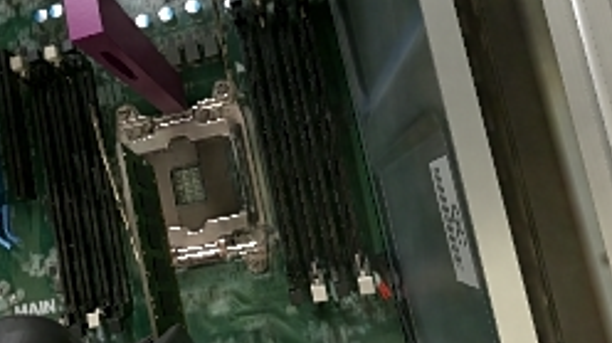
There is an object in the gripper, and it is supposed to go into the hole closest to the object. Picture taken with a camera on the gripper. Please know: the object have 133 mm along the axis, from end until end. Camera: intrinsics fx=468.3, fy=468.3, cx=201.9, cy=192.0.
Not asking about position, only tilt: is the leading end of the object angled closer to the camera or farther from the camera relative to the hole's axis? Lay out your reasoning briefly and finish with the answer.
If it were straight, the object would be seen about 78° from end-on
It's seen about 68° from end-on
Its back end leans 78 - 68 = 10° closer to the camera, so its leading end points farther from the camera
Answer: Farther

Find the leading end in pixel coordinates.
(136, 155)

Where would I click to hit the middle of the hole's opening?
(121, 67)

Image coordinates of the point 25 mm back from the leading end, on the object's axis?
(150, 223)

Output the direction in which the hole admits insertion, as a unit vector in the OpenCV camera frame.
[-0.19, -0.98, 0.10]

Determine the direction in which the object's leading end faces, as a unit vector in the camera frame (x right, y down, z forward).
[-0.22, -0.94, 0.27]

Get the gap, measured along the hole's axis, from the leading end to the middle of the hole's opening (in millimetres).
35.7

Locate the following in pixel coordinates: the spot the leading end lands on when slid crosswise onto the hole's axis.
(137, 159)

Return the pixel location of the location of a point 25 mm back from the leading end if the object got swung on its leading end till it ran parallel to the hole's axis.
(149, 225)

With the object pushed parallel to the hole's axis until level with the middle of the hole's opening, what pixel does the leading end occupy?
(119, 60)

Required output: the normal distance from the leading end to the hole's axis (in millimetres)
6.1
